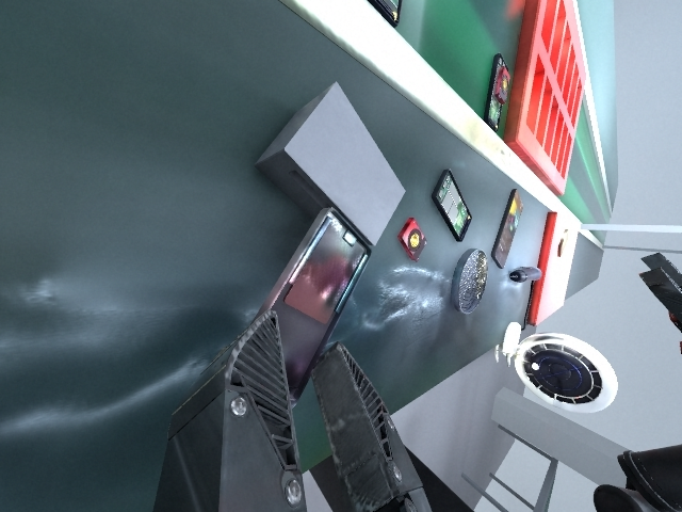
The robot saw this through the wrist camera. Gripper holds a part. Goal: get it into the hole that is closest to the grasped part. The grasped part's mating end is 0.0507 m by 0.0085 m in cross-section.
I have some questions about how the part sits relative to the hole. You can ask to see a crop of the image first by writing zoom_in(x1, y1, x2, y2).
zoom_in(200, 90, 500, 390)
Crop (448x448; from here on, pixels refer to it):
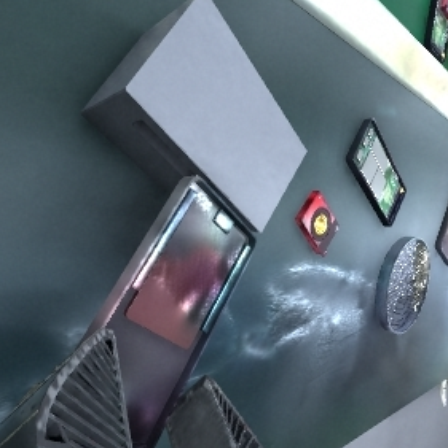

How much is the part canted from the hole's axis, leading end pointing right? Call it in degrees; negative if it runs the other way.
-1

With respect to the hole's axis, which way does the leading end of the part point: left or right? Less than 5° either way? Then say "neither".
neither

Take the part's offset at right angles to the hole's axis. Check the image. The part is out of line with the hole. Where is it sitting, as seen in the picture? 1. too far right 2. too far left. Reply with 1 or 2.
1

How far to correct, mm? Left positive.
27.6 mm
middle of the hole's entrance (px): (179, 165)
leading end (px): (225, 208)
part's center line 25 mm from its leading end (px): (198, 256)
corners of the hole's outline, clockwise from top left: (130, 123), (142, 119), (222, 202), (208, 201)
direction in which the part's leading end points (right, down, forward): [0.47, -0.84, 0.27]
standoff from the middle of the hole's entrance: 6.4 mm
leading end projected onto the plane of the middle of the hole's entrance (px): (232, 197)
